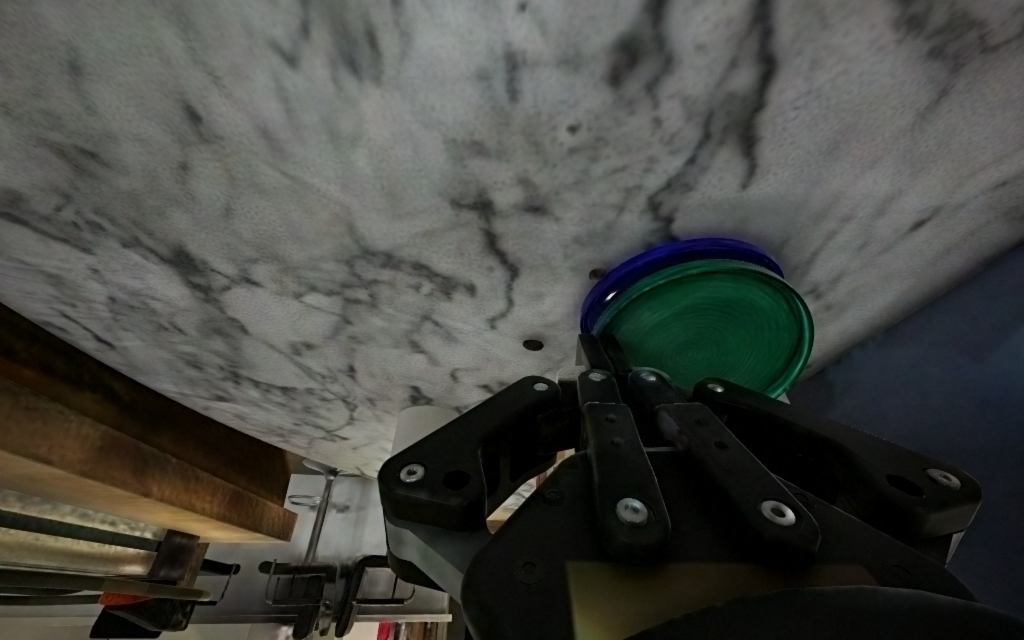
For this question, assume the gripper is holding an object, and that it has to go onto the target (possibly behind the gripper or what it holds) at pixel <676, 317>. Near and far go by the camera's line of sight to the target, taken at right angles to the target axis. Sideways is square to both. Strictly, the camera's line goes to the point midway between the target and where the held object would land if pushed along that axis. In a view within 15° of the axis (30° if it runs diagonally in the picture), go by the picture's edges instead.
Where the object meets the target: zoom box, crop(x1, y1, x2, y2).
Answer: crop(440, 140, 830, 530)
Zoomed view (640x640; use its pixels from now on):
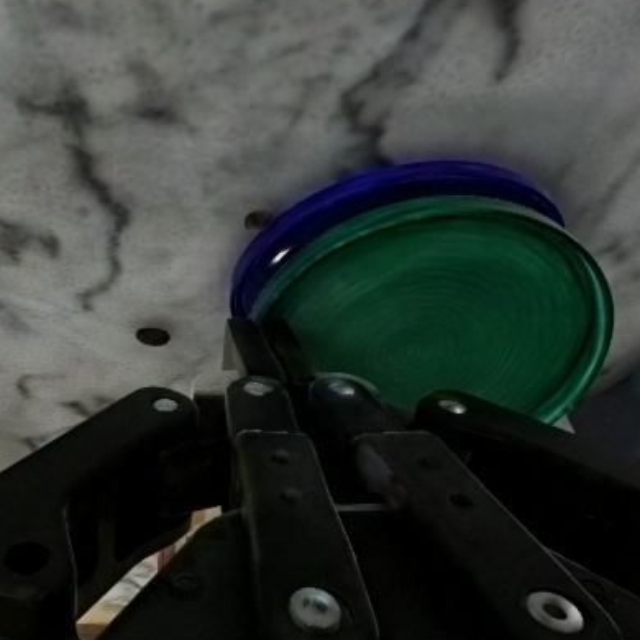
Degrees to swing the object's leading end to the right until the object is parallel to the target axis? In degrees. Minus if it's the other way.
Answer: 3
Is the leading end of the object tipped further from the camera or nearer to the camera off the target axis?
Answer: Further
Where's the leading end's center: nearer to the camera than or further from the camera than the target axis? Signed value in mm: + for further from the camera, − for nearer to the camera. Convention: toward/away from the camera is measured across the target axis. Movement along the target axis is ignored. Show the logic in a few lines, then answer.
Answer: Leading end at (408, 347), target at (388, 291)
Gap along the axis ≈ 19.1 mm
Pushed straight on, it lands at (389, 288)
Its miss has a component of 2.4 px nearer to the camera
Scale that way ≈ 1.99 px/mm
Offset = 2.4 / 1.99 = 1.2 mm
Answer: -1.2
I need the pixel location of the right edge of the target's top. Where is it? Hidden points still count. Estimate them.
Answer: (570, 241)
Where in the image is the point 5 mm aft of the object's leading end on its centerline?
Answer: (413, 359)
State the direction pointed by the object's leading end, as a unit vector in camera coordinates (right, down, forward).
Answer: [0.10, -0.57, 0.82]
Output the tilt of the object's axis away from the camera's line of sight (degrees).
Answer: 42
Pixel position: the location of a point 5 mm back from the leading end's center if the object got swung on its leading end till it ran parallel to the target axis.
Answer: (413, 363)
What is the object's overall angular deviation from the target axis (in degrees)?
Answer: 19
